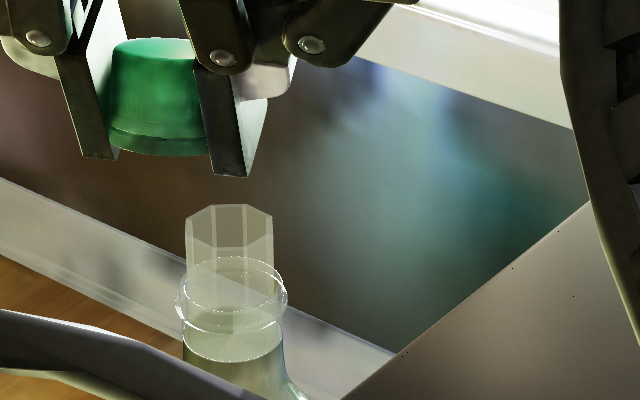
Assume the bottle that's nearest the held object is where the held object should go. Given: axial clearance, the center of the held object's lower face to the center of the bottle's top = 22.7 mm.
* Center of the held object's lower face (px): [166, 141]
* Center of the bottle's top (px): [229, 226]
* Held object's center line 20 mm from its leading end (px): [170, 51]
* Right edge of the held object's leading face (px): [224, 144]
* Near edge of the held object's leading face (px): [167, 156]
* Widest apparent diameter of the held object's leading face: 116 px
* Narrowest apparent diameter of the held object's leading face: 29 px
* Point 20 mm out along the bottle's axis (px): [226, 149]
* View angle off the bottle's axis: 58°
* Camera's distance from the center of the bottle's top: 38.0 cm
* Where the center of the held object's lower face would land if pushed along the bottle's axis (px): [170, 229]
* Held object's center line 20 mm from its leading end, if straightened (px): [161, 59]
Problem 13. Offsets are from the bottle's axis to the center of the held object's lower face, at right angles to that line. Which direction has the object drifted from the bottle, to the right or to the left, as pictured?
It has drifted to the left.
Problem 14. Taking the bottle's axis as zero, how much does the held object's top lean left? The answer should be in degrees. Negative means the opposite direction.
-6
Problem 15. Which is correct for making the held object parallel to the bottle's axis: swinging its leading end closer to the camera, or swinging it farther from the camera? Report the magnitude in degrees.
Farther, 15°
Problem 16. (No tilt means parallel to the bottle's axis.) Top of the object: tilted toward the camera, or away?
Away
